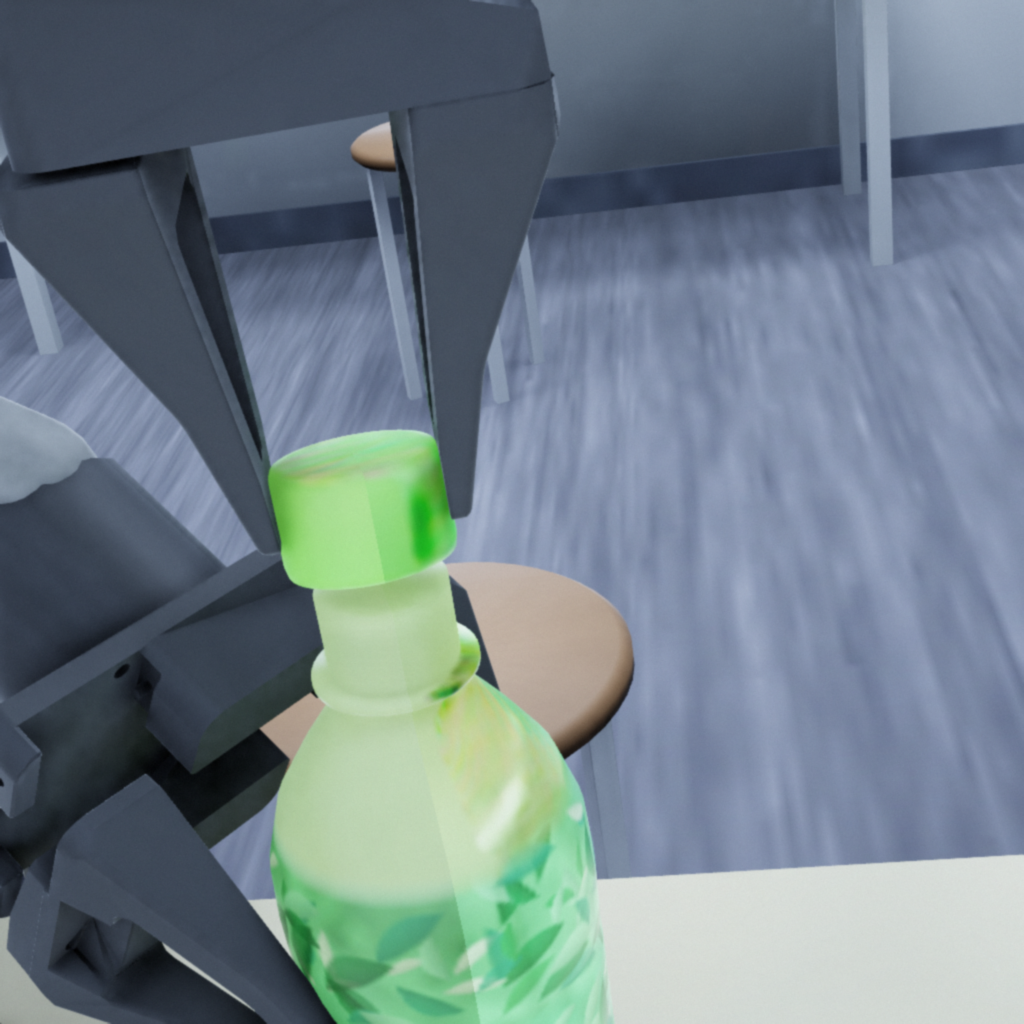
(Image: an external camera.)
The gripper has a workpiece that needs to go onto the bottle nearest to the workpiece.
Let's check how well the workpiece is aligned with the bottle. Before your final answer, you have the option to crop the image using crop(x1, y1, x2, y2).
crop(260, 370, 570, 680)
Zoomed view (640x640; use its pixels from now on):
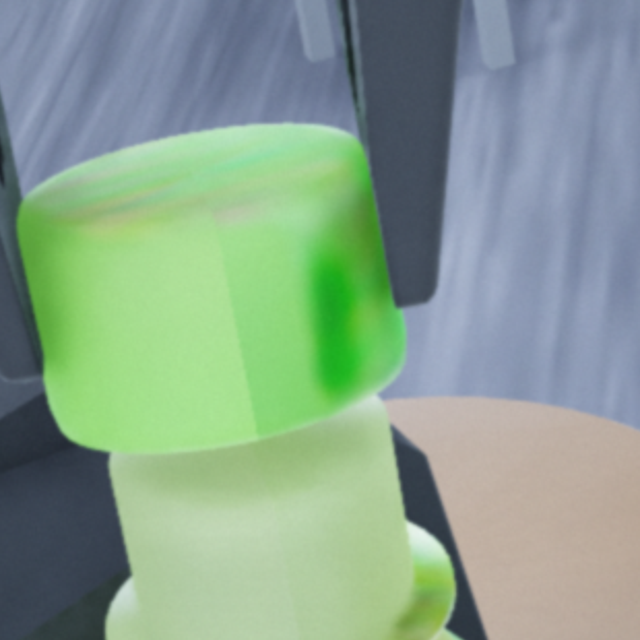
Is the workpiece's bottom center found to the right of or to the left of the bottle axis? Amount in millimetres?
Left, 0.4 mm
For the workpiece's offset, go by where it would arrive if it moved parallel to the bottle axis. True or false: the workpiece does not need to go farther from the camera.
False
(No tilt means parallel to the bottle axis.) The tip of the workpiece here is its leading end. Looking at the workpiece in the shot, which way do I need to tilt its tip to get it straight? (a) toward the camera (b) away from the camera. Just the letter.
b
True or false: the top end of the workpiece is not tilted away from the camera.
False
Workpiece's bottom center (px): (232, 386)
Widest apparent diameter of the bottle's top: 283 px
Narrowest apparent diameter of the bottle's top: 137 px
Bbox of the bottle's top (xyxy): [108, 368, 388, 515]
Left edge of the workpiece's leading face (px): (54, 422)
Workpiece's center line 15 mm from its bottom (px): (197, 215)
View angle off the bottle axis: 61 degrees
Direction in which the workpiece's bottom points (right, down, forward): [0.16, 0.94, 0.30]
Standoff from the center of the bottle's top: 7.3 mm
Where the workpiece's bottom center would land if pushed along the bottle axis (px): (247, 460)
